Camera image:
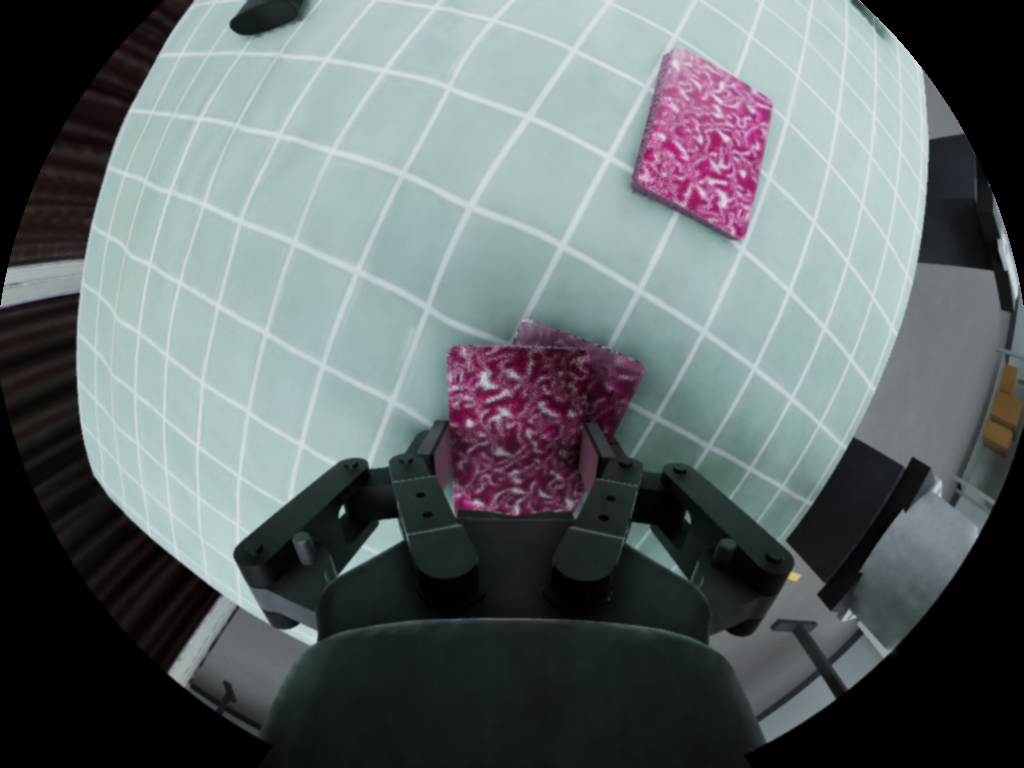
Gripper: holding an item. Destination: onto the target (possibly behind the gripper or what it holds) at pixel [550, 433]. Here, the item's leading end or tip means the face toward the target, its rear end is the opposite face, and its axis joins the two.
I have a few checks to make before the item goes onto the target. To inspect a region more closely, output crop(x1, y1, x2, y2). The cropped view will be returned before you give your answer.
crop(300, 220, 720, 640)
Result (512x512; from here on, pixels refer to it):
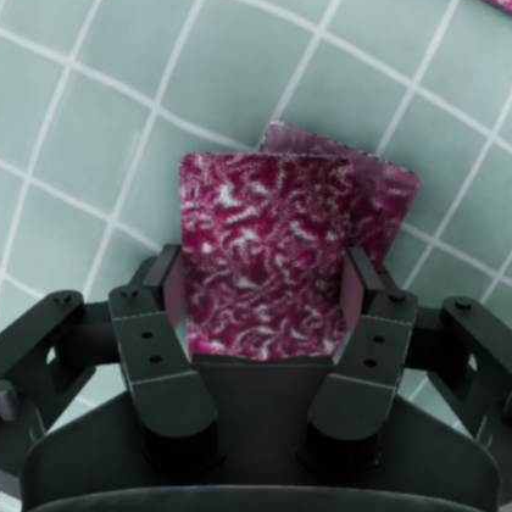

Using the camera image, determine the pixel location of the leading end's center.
(262, 273)

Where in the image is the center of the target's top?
(304, 259)

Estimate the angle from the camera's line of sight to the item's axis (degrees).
25 degrees

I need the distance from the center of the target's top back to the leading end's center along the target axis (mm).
3.2 mm

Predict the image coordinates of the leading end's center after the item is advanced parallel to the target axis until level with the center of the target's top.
(262, 269)

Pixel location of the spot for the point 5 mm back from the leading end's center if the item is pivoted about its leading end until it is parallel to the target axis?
(263, 279)

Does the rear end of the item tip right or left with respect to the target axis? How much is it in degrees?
Left, 1 degree

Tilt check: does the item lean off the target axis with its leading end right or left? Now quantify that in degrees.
Right, 1 degree

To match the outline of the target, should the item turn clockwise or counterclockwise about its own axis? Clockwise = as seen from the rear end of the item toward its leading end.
Clockwise

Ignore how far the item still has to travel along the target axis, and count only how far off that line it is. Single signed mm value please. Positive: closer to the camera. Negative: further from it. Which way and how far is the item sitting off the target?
-1.1
